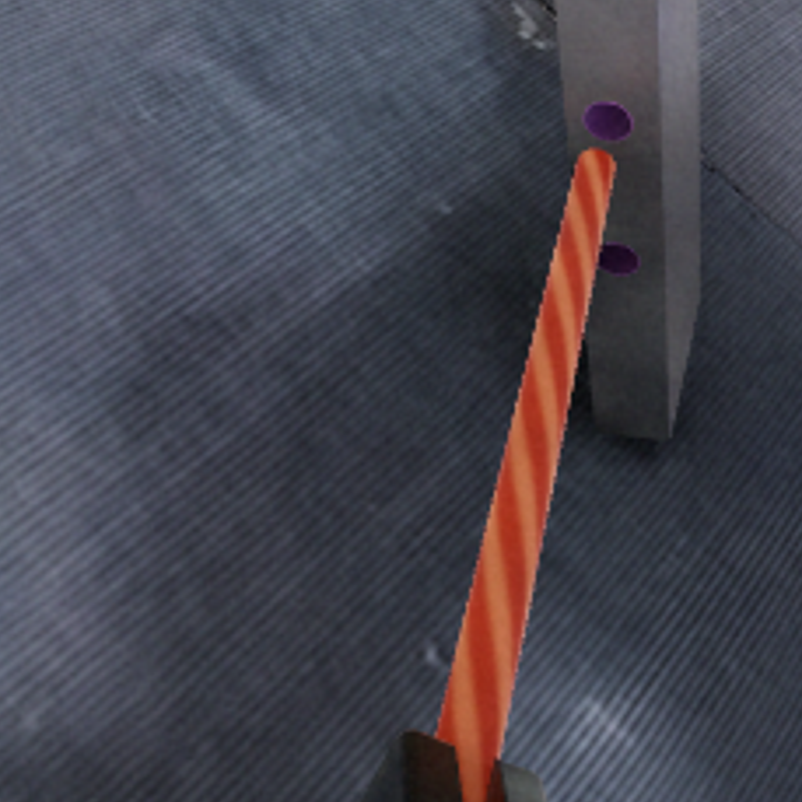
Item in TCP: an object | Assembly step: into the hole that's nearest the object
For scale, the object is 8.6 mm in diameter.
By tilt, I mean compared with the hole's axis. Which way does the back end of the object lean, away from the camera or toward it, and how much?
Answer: Toward the camera, 13 degrees.
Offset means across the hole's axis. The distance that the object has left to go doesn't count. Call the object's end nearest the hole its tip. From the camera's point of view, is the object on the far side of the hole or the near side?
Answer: The far side
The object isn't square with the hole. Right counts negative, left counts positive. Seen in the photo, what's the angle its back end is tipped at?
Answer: -3°
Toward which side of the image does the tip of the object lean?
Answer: Left
